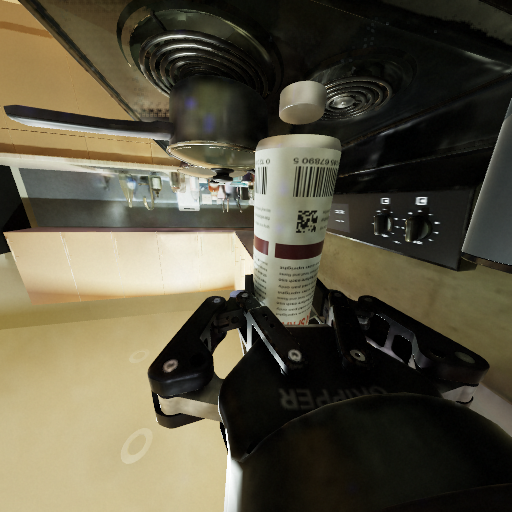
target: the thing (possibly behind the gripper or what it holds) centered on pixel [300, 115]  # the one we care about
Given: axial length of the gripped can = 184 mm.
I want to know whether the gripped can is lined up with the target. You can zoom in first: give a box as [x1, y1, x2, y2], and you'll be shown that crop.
[220, 40, 480, 300]
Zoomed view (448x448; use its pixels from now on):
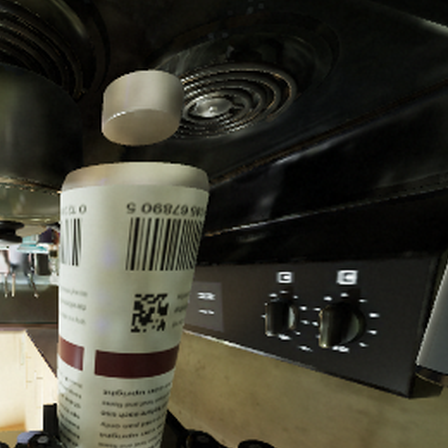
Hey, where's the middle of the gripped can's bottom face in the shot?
(133, 177)
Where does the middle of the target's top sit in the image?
(139, 130)
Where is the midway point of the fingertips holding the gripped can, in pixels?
(101, 415)
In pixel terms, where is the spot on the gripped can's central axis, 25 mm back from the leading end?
(126, 251)
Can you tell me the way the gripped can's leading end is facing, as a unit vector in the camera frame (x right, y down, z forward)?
[0.02, -0.91, -0.41]
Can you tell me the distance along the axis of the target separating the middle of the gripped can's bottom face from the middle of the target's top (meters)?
0.0132
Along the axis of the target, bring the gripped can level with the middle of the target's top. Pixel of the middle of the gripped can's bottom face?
(137, 134)
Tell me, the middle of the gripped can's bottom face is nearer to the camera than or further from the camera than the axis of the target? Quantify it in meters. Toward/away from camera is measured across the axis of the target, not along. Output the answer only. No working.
0.0026 m further
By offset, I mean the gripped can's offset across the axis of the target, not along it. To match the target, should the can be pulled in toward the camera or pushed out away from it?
Pulled in
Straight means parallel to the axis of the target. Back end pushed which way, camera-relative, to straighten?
Toward the camera.
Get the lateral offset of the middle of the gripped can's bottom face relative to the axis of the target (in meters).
0.0026
